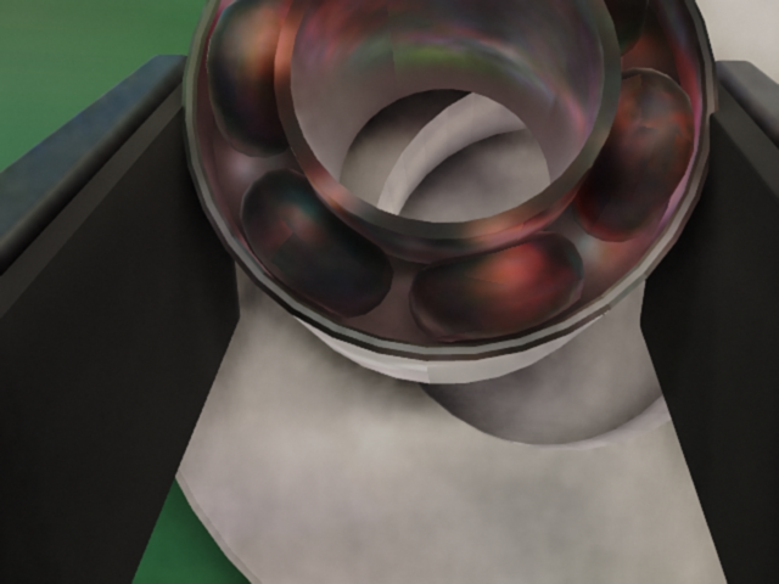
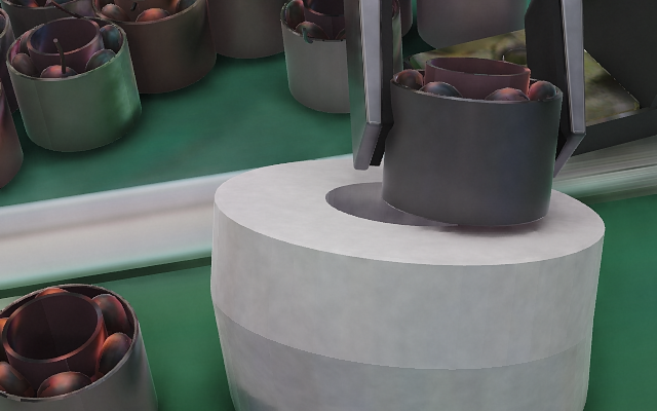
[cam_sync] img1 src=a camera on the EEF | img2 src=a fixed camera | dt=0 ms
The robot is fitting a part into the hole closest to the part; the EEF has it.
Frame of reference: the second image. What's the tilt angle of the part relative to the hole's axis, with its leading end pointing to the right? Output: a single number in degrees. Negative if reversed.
-0.1

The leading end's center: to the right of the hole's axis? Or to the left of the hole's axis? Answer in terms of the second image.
right

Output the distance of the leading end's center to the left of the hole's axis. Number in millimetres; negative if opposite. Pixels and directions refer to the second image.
-15.1

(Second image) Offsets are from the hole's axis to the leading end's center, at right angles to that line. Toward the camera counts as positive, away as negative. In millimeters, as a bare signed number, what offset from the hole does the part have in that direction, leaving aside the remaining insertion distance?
4.0

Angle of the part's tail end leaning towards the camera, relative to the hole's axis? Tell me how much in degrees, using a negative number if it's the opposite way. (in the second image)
1.2

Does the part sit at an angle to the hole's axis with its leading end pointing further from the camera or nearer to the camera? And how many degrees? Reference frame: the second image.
further, 1.2°
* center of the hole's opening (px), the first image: x=560, y=255
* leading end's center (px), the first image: x=443, y=192
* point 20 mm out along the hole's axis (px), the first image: x=586, y=219
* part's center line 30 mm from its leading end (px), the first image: x=445, y=101
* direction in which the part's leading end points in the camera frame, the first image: [0.05, 0.16, 0.99]
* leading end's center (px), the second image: x=464, y=201
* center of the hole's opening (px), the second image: x=408, y=202
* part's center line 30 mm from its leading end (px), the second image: x=475, y=92
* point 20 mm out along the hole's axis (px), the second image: x=414, y=131
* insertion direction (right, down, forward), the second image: [-0.06, 0.96, 0.26]
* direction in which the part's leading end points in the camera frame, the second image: [-0.06, 0.96, 0.28]
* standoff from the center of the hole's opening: 2.7 mm
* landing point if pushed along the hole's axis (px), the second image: x=463, y=211
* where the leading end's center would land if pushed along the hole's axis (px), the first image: x=443, y=198

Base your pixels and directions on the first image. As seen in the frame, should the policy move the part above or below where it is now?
Below

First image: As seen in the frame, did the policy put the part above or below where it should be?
Above

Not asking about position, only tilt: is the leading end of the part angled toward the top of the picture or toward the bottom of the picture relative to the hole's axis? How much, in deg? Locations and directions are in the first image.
down, 1.1°
